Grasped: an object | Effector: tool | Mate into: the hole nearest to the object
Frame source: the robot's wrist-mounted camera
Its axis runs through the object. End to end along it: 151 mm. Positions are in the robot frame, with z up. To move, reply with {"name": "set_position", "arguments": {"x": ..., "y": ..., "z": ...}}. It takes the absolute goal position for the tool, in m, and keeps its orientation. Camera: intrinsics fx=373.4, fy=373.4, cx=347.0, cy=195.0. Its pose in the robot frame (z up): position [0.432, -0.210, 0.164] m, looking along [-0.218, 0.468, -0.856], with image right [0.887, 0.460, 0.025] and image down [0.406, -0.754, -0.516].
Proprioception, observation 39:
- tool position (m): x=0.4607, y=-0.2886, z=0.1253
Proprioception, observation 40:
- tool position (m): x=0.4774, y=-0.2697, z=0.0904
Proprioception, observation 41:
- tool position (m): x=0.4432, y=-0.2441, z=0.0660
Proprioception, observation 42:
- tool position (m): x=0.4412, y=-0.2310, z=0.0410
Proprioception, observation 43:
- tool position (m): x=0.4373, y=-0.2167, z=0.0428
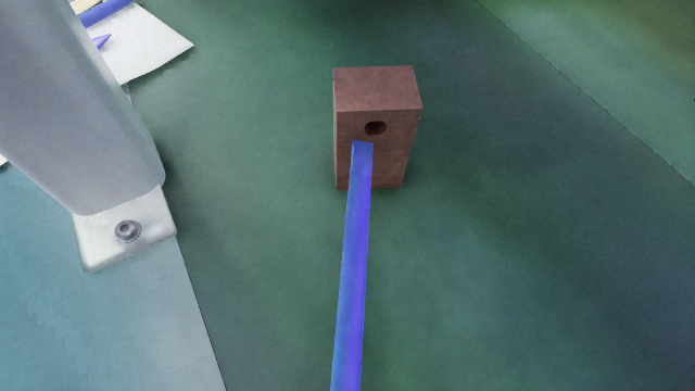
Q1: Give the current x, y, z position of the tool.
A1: x=0.4373, y=-0.2167, z=0.0428
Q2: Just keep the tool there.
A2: {"name": "set_position", "arguments": {"x": 0.4373, "y": -0.2167, "z": 0.0428}}
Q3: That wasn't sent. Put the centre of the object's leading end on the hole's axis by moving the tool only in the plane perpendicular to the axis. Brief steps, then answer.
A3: Now at x=0.4373, y=-0.2167, z=0.0428
Move by x=0.0050, y=0.0031, z=-0.0001
x: 0.4373 + 0.0050 = 0.4423
y: -0.2167 + 0.0031 = -0.2136
z: 0.0428 - 0.0001 = 0.0427
Answer: {"name": "set_position", "arguments": {"x": 0.4423, "y": -0.2136, "z": 0.0427}}
